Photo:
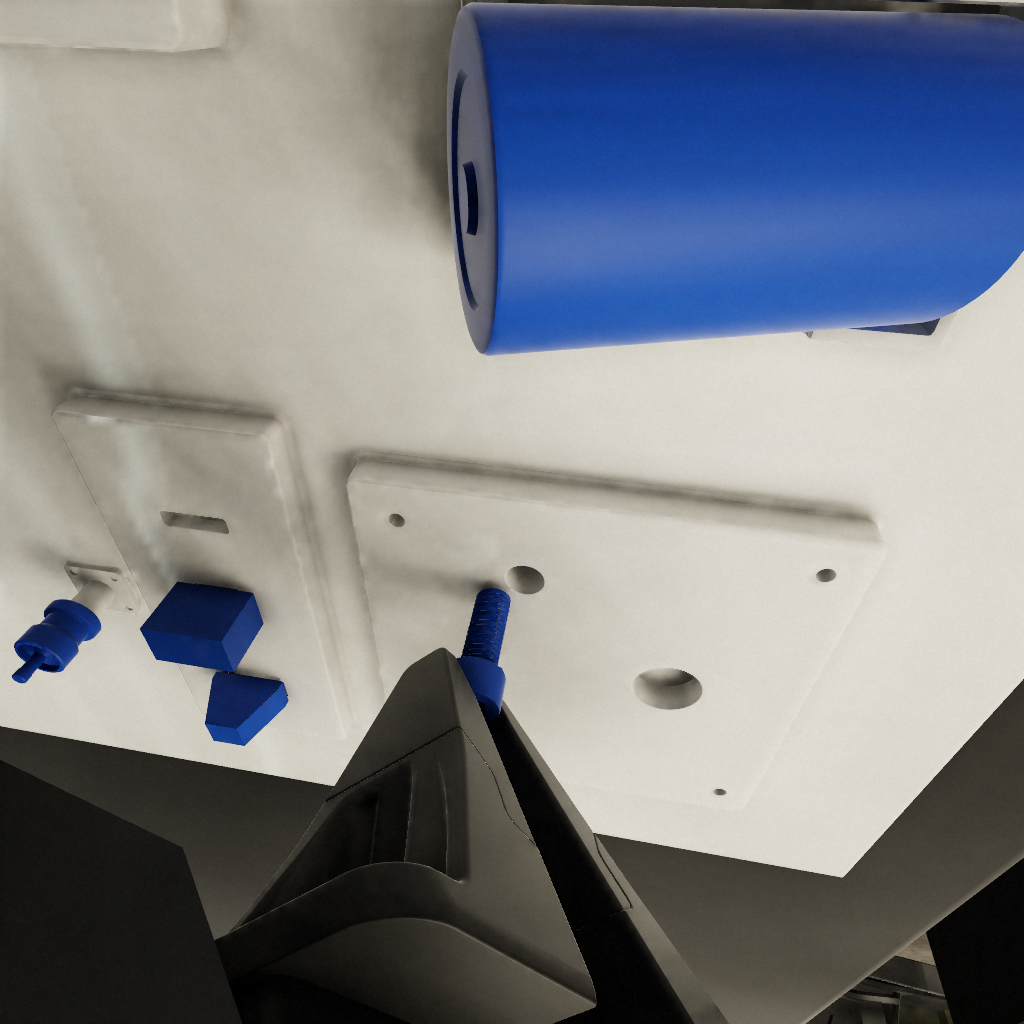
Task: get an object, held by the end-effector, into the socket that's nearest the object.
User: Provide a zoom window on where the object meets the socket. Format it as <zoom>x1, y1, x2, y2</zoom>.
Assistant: <zoom>400, 530, 570, 700</zoom>
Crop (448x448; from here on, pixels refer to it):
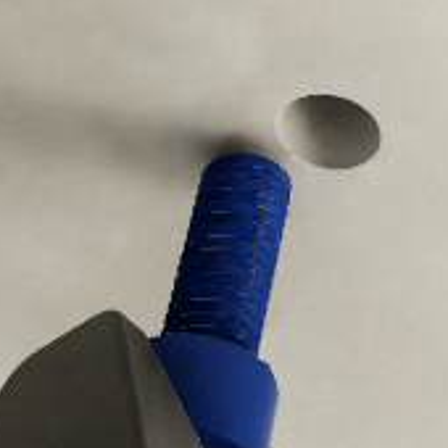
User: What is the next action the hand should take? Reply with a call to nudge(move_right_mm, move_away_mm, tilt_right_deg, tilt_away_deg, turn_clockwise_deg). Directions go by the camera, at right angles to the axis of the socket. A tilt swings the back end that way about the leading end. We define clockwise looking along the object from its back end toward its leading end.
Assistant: nudge(5.9, -6.7, -1, -3, 0)
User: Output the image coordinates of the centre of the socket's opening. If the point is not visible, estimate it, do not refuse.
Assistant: (328, 133)
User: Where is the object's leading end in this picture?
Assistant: (247, 182)
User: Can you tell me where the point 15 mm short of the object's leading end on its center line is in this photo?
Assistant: (214, 323)
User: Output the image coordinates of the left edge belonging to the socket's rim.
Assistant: (277, 121)
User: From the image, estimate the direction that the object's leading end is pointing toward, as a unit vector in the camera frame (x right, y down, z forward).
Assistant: [0.16, -0.67, 0.73]
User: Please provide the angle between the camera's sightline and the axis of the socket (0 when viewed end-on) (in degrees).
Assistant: 46 deg
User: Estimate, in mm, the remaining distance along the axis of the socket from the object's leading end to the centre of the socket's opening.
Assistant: 2 mm
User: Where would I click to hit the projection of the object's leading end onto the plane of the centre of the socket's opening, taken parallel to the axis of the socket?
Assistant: (250, 168)
